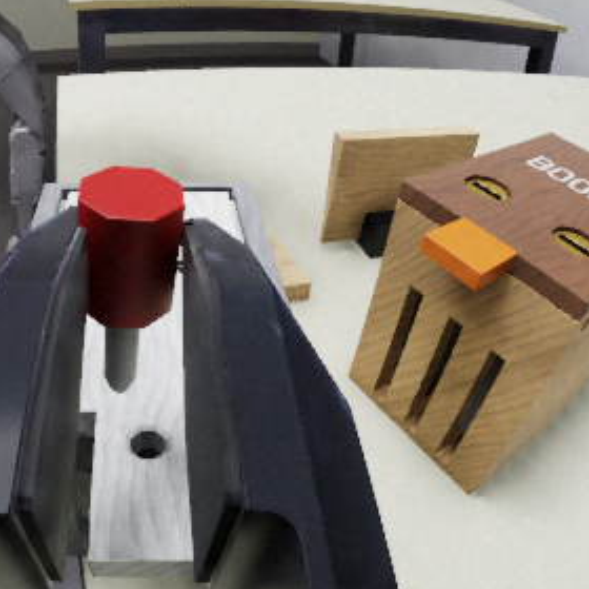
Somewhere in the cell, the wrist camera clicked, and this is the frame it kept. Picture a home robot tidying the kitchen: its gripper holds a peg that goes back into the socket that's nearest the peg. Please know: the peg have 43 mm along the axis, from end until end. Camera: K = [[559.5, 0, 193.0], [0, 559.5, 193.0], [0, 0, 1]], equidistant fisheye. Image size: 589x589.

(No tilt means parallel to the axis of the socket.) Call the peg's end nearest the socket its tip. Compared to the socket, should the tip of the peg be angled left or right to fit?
Right.
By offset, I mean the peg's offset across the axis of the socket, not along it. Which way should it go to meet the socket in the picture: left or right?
Right
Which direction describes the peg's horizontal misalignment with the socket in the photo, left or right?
Left
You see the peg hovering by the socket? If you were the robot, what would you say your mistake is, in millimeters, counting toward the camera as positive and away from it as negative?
-2.6 mm
